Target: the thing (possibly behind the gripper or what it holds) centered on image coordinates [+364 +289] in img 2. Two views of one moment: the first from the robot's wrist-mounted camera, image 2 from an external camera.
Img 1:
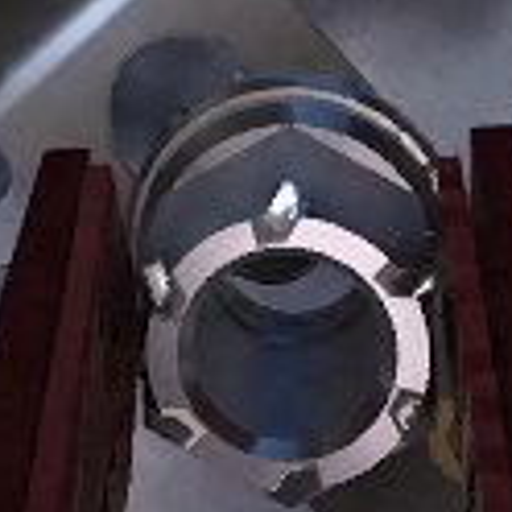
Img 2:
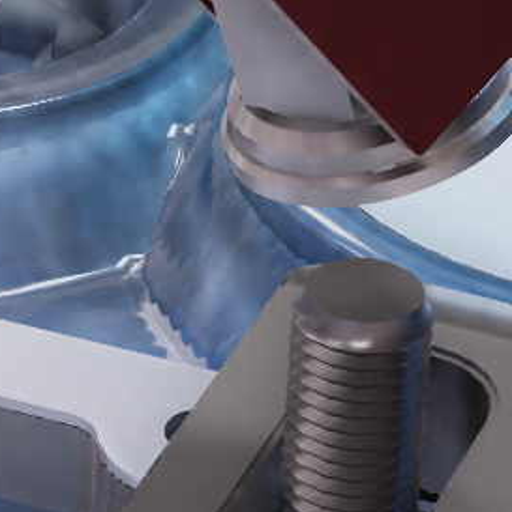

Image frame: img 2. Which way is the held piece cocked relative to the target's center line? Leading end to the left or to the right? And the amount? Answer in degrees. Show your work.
Leading end at [378, 116]
10 mm back along its center line: [355, 35]
If it were straight, that would be at [384, 31]
The difference has a component of 29.3 px to the left
At about 9.96 px/mm, that's 29.3 / 9.96 = 2.9 mm
Its rear end leans asin(2.9 / 10) = 17° that way, so its leading end points to the right
Answer: 17 deg right
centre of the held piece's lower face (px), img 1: [293, 235]
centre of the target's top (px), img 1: [273, 218]
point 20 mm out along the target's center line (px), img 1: [290, 235]
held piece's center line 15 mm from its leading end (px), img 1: [289, 301]
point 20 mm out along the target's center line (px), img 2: [376, 125]
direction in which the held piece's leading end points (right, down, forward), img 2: [0.29, 0.83, 0.48]
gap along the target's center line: 21.2 mm
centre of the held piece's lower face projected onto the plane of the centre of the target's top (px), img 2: [365, 290]
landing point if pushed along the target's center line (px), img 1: [274, 217]
